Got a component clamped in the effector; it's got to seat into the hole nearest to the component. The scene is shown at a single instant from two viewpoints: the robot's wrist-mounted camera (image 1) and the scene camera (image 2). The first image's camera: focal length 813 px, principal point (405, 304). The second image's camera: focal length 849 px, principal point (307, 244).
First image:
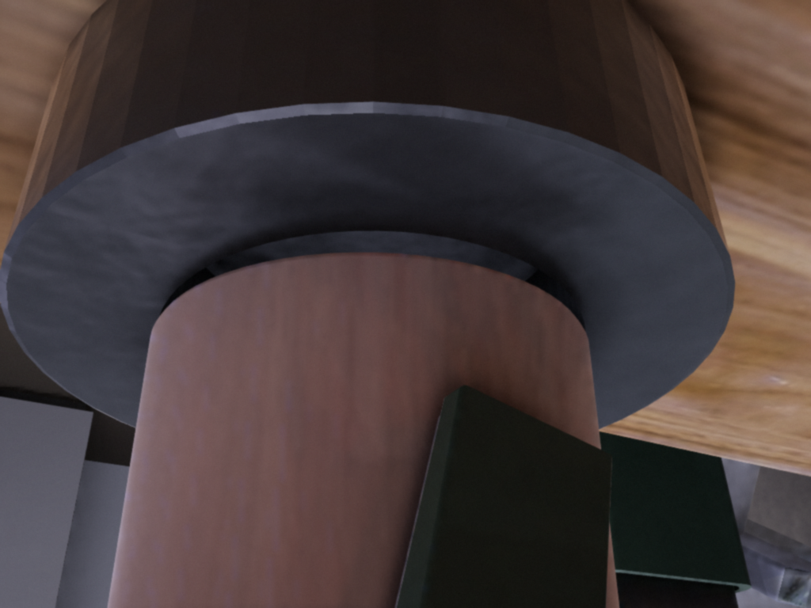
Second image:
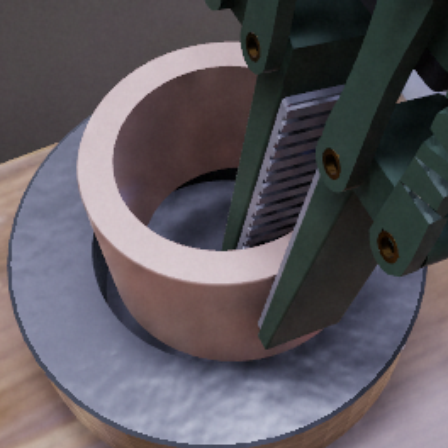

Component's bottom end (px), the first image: (371, 361)
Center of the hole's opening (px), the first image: (373, 354)
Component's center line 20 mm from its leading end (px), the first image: (369, 466)
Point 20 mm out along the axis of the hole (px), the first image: (372, 451)
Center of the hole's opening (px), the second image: (220, 241)
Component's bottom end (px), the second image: (237, 245)
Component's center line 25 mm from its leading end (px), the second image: (232, 203)
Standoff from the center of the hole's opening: 4.9 mm
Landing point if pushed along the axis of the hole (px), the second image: (238, 252)
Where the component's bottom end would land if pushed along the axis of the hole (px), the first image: (371, 337)

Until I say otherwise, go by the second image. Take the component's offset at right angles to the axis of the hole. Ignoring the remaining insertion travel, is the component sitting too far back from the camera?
No.

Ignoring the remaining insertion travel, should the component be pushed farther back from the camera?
Yes.

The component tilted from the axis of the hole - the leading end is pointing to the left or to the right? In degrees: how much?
2° right

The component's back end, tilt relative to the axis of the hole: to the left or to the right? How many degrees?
2° left

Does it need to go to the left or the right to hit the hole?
left

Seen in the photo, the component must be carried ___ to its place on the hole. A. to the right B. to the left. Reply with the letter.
B

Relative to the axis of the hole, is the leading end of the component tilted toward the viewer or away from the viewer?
Toward

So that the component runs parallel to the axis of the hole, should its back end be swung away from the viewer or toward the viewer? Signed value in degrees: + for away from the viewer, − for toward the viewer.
-3
